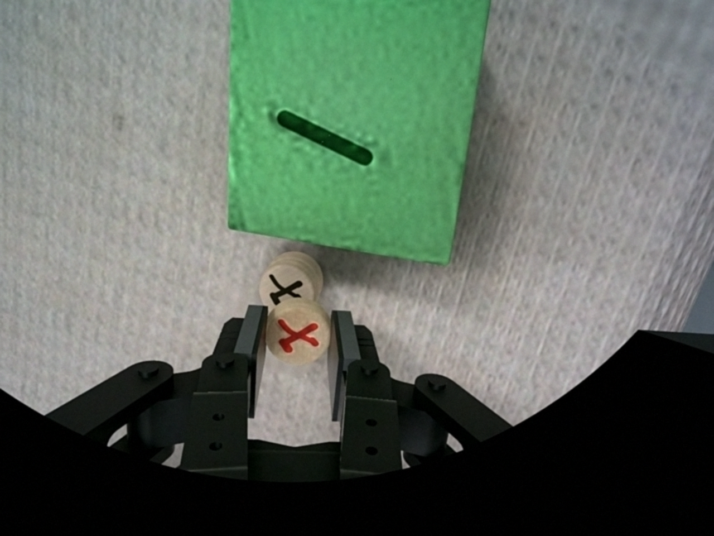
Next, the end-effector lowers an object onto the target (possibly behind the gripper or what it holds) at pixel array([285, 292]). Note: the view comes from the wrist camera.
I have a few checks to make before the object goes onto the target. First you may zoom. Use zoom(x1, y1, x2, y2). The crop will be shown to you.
zoom(240, 230, 390, 380)
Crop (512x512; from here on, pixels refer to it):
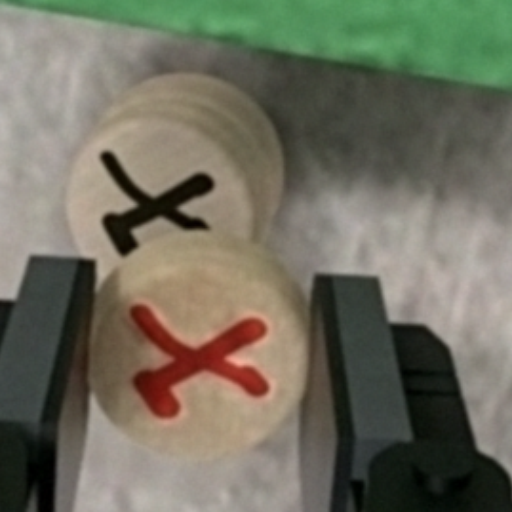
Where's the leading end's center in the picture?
(201,324)
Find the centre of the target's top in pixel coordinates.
(156,213)
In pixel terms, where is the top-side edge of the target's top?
(152,116)
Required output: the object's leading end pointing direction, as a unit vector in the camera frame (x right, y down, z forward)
[-0.09, -0.33, 0.94]
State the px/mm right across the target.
8.2
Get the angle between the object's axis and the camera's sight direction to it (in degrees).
26°
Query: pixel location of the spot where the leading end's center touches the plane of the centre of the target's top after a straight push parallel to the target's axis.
(235,281)
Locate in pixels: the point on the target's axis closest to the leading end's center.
(117,251)
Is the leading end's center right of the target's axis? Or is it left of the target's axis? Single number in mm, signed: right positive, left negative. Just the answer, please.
9.3
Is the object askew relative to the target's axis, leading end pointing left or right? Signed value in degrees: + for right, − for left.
-15
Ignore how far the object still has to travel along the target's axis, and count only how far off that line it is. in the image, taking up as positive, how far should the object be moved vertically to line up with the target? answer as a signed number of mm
+7.9 mm
